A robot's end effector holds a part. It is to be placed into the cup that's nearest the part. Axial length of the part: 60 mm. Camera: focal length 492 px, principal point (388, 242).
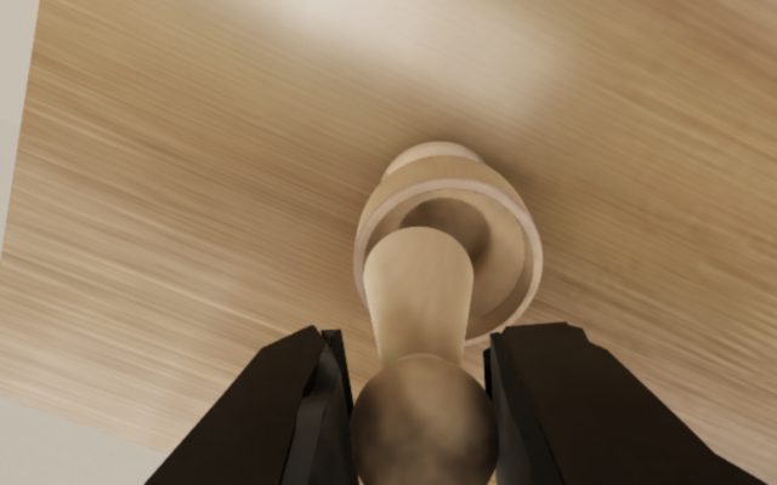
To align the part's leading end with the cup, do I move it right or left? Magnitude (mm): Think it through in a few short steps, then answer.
Leading end at (418, 277), cup at (447, 269)
Gap along the axis ≈ 10.7 mm
Pushed straight in, it lands at (417, 258)
Its miss has a component of 28.6 px left
Scale that way ≈ 4.02 px/mm
Offset = 28.6 / 4.02 = 7.1 mm
=> right, 7.1 mm
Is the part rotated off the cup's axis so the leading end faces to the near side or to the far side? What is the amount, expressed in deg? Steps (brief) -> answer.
If it were straight, the part would be seen about 27° from end-on
It's seen about 25° from end-on
Its tail end leans 27 - 25 = 2° to the near side, so its leading end points to the far side
=> far side, 2°
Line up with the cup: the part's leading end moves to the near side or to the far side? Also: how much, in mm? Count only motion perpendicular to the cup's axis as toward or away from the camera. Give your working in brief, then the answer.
Leading end at (418, 277), cup at (447, 269)
Gap along the axis ≈ 10.7 mm
Pushed straight in, it lands at (417, 258)
Its miss has a component of 14.6 px to the near side
Scale that way ≈ 3.62 px/mm
Offset = 14.6 / 3.62 = 4.0 mm
=> far side, 4.0 mm
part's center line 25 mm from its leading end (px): (420, 336)
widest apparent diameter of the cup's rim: 170 px
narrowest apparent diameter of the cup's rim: 152 px
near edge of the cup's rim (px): (439, 188)
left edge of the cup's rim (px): (363, 278)
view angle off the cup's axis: 26°
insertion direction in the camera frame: [0.04, -0.39, 0.92]
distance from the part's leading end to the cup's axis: 8.2 mm
